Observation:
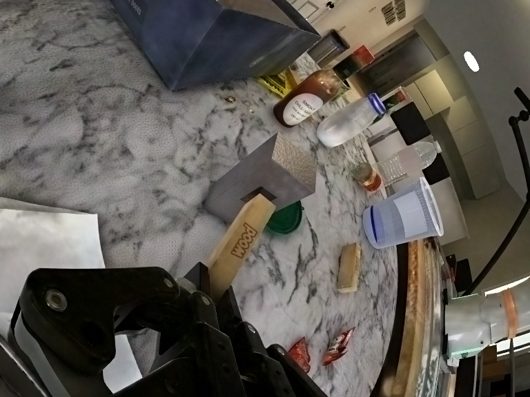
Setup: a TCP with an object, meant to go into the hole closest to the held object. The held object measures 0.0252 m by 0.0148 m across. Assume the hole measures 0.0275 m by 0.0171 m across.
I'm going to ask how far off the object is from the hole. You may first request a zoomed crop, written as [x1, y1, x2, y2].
[160, 160, 350, 350]
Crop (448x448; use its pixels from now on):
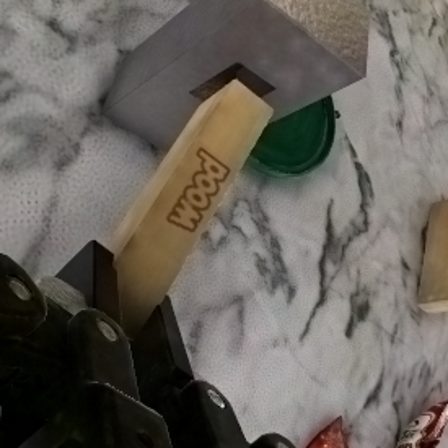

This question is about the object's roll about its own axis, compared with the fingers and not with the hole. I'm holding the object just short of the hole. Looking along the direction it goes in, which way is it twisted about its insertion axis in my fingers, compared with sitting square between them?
Counterclockwise

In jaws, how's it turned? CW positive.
-10°

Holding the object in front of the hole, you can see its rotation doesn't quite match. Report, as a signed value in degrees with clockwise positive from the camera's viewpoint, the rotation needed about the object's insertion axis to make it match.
+9 degrees

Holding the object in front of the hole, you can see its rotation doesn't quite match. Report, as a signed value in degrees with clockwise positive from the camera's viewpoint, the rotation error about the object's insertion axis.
-9 degrees

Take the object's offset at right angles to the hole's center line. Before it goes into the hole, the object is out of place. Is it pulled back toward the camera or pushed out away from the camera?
Pulled back

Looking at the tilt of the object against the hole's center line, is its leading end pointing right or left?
right

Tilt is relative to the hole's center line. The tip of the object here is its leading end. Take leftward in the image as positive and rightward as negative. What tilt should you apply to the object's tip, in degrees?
16°

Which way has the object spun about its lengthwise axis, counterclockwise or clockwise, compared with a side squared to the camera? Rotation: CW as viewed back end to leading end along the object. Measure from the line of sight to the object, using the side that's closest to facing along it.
clockwise

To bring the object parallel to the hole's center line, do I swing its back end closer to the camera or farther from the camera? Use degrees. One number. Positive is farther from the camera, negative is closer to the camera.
-3

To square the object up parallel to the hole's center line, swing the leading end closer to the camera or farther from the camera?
farther

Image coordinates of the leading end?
(235, 106)

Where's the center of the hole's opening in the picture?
(231, 90)

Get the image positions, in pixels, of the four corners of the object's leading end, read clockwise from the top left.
(200, 104), (235, 77), (275, 109), (236, 132)

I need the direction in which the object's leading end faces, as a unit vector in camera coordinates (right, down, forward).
[0.45, -0.72, 0.53]

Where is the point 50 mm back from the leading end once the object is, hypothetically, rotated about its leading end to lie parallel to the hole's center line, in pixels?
(197, 263)

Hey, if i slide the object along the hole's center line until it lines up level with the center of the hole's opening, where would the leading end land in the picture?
(245, 66)
